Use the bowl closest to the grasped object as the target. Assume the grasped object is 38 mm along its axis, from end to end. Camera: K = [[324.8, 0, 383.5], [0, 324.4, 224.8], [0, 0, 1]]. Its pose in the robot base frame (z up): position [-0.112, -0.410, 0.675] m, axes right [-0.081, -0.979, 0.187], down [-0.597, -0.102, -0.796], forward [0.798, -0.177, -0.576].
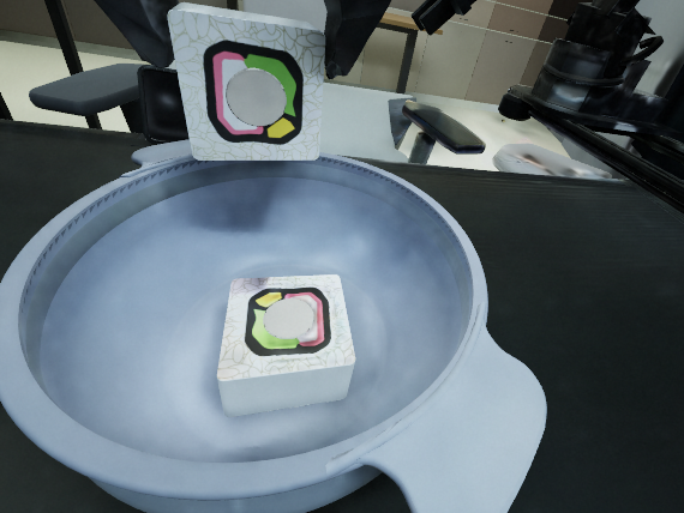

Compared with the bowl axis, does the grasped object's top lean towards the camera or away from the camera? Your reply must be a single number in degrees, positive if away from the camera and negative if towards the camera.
1
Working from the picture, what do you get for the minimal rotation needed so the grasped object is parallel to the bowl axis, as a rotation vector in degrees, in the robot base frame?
[1, -1, 0]
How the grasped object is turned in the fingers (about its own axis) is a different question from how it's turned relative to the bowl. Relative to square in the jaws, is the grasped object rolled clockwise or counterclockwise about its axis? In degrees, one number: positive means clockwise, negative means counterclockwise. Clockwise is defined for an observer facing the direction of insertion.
-8
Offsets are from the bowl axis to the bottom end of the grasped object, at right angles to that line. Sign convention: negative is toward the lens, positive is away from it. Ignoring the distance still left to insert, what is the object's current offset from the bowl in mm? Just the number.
33.2
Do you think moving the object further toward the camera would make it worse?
No
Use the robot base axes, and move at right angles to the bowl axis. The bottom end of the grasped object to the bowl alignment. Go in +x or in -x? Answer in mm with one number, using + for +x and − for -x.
-31.0
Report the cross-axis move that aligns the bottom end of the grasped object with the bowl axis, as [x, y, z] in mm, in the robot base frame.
[-31.0, -14.7, 0.0]
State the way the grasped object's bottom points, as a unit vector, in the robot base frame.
[-0.02, -0.02, -1.00]
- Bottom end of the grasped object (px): (258, 146)
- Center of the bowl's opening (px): (288, 237)
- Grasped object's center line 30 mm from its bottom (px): (252, 47)
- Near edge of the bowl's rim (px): (303, 453)
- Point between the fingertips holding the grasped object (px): (255, 73)
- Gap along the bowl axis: 12.6 mm
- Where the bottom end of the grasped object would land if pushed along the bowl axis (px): (259, 179)
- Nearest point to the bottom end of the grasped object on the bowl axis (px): (288, 201)
